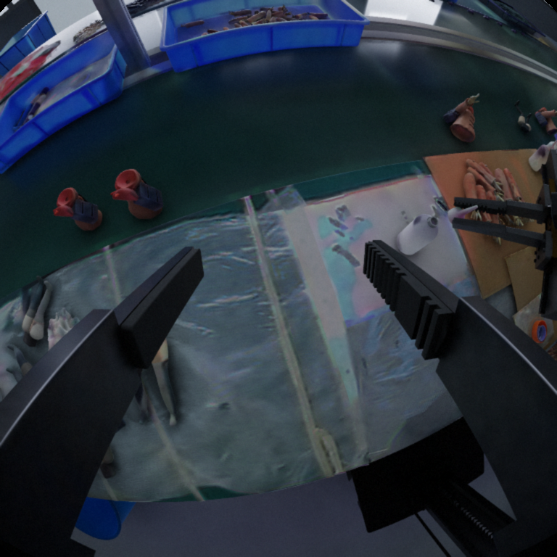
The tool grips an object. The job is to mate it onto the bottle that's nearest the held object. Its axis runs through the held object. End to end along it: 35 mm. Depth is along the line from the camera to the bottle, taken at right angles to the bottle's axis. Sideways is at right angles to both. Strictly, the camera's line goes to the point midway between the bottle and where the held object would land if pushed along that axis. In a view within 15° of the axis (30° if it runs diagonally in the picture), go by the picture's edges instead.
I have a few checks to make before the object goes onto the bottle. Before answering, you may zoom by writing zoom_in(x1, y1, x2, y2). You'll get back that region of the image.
zoom_in(420, 160, 520, 260)
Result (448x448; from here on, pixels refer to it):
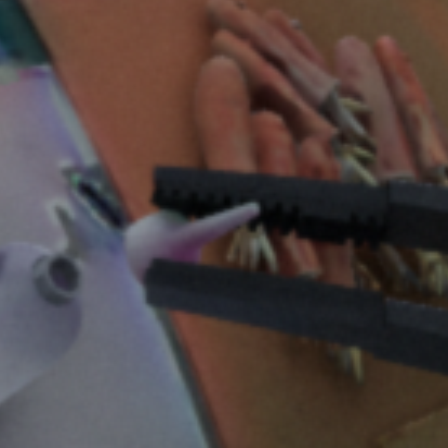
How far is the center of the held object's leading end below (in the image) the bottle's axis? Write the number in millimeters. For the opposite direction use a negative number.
8
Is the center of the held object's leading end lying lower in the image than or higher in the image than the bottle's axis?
Lower
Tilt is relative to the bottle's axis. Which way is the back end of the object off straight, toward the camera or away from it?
Away from the camera, by 9°.
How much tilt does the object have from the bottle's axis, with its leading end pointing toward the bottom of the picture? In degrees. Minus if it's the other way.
-8
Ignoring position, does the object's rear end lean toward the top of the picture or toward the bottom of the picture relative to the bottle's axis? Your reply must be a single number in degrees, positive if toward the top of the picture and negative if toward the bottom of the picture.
-8
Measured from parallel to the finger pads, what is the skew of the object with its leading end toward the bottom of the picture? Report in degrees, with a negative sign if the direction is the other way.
7
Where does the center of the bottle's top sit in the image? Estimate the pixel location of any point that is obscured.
(64, 274)
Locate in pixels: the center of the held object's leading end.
(146, 257)
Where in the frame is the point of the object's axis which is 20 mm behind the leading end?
(207, 230)
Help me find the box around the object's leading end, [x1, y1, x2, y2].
[122, 223, 168, 291]
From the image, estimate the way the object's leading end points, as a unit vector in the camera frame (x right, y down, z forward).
[-0.20, 0.12, 0.97]
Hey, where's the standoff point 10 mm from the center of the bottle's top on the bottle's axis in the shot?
(84, 259)
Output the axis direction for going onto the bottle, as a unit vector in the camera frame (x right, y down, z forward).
[0.01, 0.17, 0.99]
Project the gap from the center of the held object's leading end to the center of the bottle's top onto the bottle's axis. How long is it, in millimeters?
28 mm
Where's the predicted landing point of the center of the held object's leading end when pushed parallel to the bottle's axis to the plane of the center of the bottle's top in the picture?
(85, 298)
